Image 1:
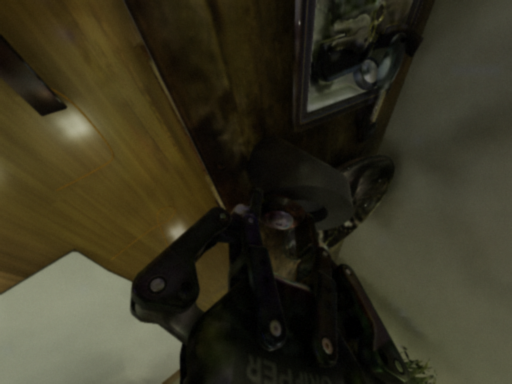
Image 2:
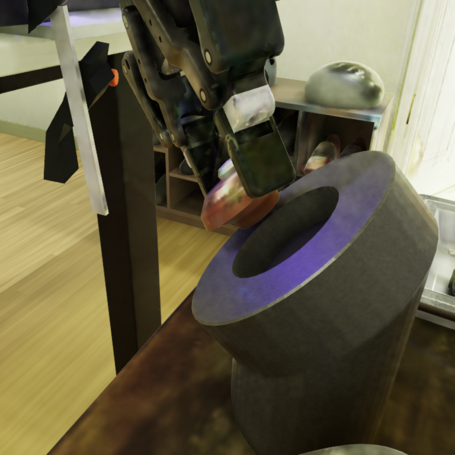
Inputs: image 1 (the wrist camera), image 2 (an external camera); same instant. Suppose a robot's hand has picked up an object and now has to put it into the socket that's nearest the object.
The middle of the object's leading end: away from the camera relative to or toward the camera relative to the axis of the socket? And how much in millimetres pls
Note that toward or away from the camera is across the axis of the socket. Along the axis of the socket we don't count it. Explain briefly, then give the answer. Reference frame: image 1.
Image 1: leading end at (280, 201), socket at (301, 213)
Image 2: leading end at (260, 212), socket at (282, 230)
Let g be the gap along the axis, d the offset away from image 1's camera, and s the offset to the right in image 1
s ≈ -21.6 mm
In image 1 it looks -10.2 mm out along the axis: 0.88 g + 0.47 d + 0.03 s = -10.2
In image 2 it looks 12.7 mm out along the axis: 0.94 g - 0.26 d - 0.2 s = 12.7
Solving: g = 2.2 mm, d = -24.4 mm
Answer: 24.4 mm toward
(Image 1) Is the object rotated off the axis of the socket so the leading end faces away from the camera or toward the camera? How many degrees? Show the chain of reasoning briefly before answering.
If it were straight, the object would be seen about 59° from end-on
It's seen about 57° from end-on
Its rear end leans 59 - 57 = 2° toward the camera, so its leading end points away from the camera
Answer: 2° away
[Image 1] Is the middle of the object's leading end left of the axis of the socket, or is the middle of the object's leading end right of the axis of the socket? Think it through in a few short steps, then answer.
Leading end at (280, 201), socket at (301, 213)
Gap along the axis ≈ 2.2 mm
Pushed straight in, it lands at (280, 199)
Its miss has a component of 21.7 px left
Scale that way ≈ 1.0 px/mm
Offset = 21.7 / 1.0 = 21.7 mm
Answer: Left
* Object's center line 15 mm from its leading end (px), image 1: (277, 214)
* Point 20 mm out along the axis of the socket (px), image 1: (300, 230)
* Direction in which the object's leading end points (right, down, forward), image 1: [0.23, -0.80, 0.56]
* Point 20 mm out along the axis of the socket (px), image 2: (251, 192)
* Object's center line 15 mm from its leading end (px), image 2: (239, 188)
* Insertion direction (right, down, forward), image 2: [0.64, 0.73, 0.25]
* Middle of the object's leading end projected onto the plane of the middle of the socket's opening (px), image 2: (263, 216)
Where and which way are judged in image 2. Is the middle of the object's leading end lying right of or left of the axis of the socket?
Left
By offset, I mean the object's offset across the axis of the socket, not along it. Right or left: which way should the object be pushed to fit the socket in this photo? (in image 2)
It should be pushed to the right.
